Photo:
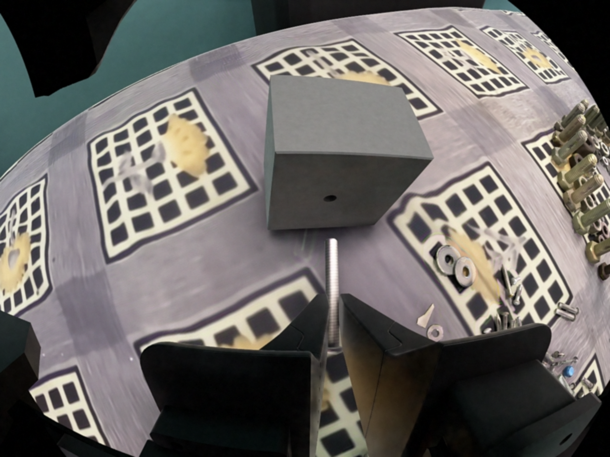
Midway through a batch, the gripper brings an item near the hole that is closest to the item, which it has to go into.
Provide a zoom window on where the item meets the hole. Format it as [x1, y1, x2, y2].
[230, 140, 400, 310]
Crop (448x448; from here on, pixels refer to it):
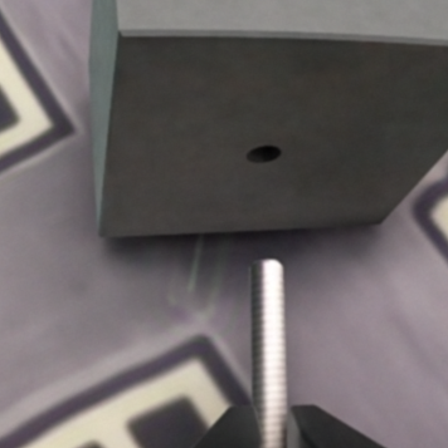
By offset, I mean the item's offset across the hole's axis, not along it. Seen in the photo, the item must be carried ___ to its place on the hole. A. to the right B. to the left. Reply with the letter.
A
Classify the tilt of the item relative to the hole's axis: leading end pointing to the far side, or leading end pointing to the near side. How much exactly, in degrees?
4 degrees to the near side
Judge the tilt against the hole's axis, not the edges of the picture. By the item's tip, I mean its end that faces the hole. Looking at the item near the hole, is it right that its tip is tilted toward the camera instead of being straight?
Yes
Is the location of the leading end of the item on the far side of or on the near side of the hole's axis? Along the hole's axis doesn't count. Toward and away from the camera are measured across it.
far side
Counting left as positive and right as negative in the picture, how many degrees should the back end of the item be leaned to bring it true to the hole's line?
-7°
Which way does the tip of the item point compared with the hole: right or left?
Right
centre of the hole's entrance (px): (263, 154)
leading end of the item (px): (265, 262)
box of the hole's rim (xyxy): [245, 145, 281, 163]
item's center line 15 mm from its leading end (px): (268, 353)
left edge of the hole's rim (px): (245, 157)
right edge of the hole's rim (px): (281, 151)
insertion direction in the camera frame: [-0.11, -0.92, 0.38]
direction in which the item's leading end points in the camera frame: [0.00, -0.95, 0.30]
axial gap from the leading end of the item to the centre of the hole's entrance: 18.5 mm
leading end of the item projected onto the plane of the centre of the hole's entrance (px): (249, 163)
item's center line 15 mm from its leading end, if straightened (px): (279, 351)
